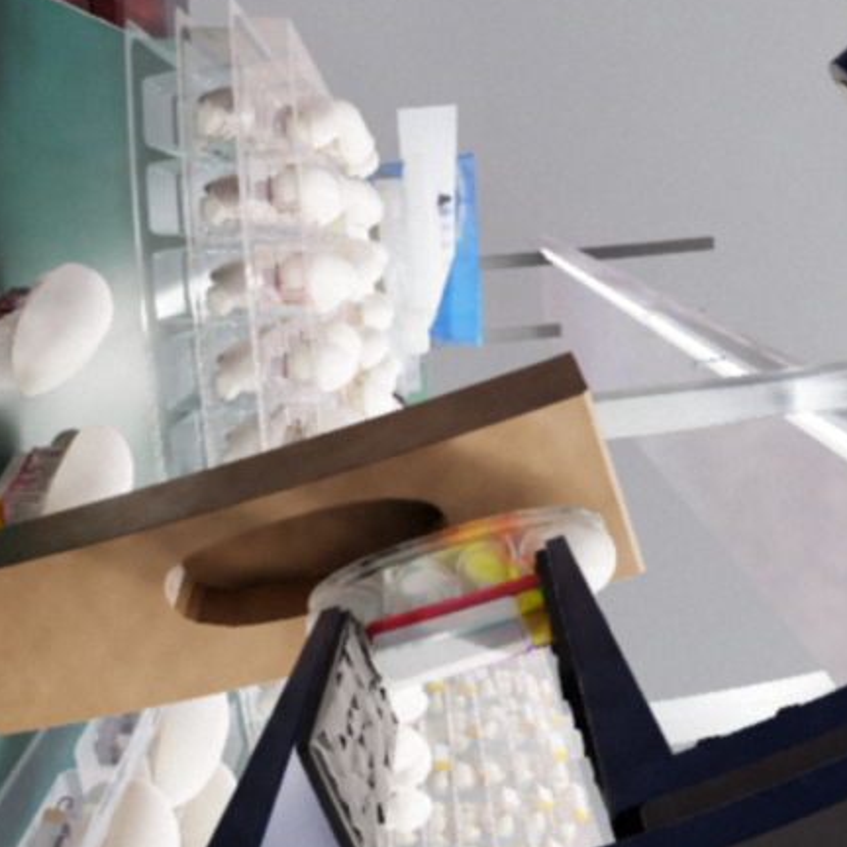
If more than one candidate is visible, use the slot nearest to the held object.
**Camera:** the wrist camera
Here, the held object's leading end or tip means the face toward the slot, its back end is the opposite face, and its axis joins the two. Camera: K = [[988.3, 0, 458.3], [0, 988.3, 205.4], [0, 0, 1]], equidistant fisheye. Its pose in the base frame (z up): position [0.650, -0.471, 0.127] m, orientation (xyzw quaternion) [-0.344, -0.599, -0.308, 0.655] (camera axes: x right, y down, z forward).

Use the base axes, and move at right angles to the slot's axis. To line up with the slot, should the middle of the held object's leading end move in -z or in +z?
-z
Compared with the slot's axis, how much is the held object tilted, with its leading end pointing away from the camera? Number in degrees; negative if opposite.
-1
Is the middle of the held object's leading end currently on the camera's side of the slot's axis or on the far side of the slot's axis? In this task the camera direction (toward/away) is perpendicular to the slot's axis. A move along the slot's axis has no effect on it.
Camera's side
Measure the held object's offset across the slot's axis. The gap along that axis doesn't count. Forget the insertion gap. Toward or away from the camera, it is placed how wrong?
Too much toward the camera
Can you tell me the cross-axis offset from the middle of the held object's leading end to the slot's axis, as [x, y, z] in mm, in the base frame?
[2.3, 2.7, -30.7]
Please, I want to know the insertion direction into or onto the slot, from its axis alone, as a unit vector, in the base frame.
[-0.76, 0.65, 0.00]
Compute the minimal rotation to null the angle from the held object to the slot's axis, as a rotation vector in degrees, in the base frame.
[0, 0, -1]
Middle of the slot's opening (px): (304, 565)
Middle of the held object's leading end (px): (456, 573)
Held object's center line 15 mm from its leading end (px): (462, 622)
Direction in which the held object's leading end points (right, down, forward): [-0.07, -0.26, 0.96]
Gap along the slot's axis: 1.18 cm
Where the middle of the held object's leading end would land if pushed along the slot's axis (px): (453, 540)
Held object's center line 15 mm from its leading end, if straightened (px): (462, 621)
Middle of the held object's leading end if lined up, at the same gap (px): (300, 599)
